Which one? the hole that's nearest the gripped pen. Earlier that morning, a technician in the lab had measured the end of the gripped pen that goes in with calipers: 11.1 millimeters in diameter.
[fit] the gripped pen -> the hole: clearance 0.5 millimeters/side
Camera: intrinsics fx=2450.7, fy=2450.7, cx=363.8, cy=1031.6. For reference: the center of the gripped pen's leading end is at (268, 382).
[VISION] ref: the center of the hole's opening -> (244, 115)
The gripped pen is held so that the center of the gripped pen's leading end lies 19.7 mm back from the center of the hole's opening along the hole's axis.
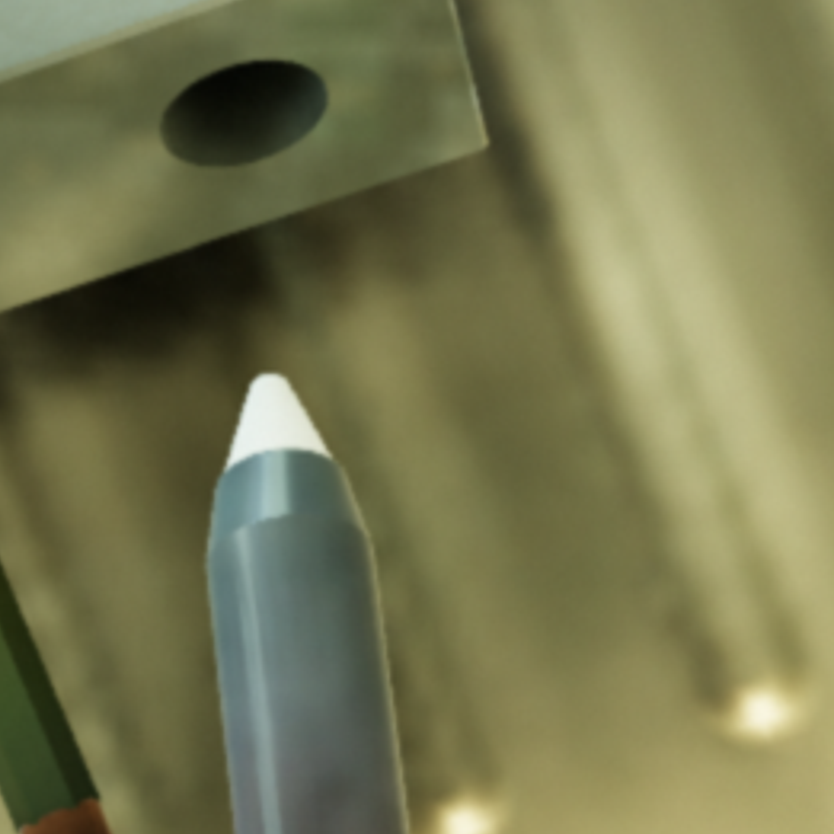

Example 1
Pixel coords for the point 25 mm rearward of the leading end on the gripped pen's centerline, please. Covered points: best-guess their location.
(307, 707)

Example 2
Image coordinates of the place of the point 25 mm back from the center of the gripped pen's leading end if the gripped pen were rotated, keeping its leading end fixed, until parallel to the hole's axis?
(359, 718)

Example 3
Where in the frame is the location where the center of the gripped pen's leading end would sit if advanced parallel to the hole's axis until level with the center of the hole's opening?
(201, 131)

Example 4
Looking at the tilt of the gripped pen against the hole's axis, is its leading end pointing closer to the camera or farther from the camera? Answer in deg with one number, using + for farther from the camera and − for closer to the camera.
9

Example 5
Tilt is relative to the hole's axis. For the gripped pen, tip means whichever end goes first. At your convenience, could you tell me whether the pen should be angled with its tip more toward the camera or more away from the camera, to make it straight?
Toward

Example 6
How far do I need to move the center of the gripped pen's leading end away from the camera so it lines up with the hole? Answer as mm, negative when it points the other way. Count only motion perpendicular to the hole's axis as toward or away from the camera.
-0.5

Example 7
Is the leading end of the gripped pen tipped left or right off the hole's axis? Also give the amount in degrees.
Right, 7 degrees

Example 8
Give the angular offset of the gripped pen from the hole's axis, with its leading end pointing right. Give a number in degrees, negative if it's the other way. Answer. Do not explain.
7
